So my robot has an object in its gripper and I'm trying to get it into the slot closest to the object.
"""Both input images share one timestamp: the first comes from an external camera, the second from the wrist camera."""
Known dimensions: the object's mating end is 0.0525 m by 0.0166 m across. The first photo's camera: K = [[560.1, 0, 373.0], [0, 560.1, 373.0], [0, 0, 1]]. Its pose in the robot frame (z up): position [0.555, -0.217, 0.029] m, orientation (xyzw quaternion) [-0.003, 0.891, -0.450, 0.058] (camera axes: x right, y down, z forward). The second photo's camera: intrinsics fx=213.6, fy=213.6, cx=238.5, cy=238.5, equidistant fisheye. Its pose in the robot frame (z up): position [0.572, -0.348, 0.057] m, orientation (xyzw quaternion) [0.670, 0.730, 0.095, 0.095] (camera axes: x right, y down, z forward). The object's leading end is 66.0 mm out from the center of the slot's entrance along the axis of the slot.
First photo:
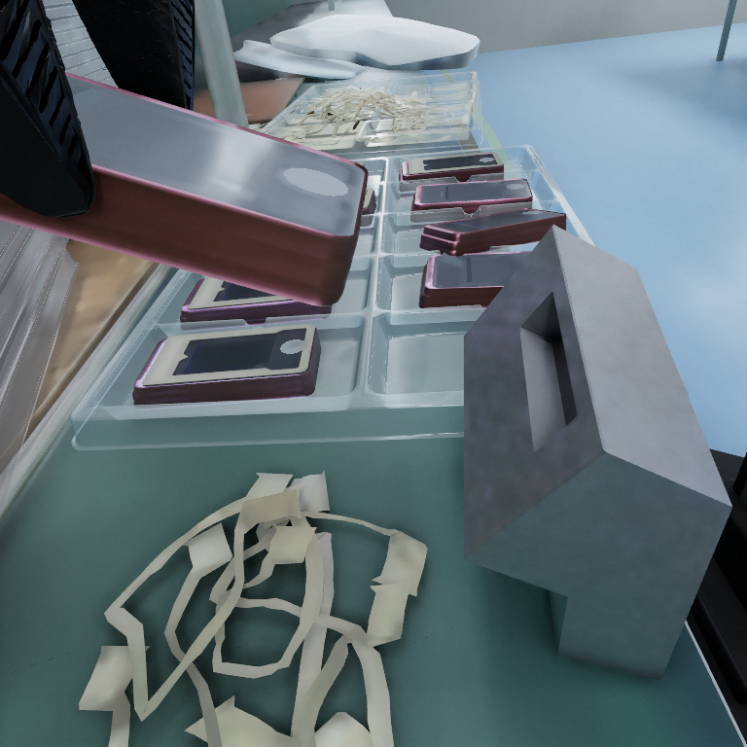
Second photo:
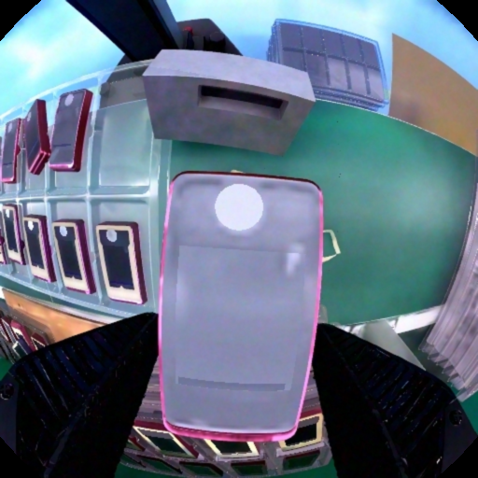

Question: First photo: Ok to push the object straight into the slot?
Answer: No. Tilt the object's rear end 9° up in the image and 3° closer to the camera, pivoting on its leading end. Roll it 9° clockwise, as seen from its rear end. Shift the object 10.7 mm down in the image and 11.0 mm farther from the camera. Then guide it straight in.
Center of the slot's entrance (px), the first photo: [544, 365]
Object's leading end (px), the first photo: [356, 231]
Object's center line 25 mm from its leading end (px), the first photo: [254, 201]
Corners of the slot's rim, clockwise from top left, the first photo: [552, 290], [577, 416], [534, 453], [519, 327]
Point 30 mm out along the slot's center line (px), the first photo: [454, 323]
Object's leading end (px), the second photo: [247, 181]
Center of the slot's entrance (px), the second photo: [241, 102]
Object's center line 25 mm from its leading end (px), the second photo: [242, 249]
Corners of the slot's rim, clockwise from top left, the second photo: [198, 84], [289, 101], [280, 121], [197, 106]
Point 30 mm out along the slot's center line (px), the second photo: [238, 136]
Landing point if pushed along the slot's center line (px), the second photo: [253, 83]
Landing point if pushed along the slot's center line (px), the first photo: [580, 339]
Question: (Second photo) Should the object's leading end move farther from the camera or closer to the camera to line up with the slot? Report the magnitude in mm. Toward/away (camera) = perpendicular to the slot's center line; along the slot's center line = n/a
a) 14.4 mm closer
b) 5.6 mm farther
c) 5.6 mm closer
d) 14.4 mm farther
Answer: d
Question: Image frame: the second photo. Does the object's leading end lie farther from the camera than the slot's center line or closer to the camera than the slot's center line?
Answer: Closer
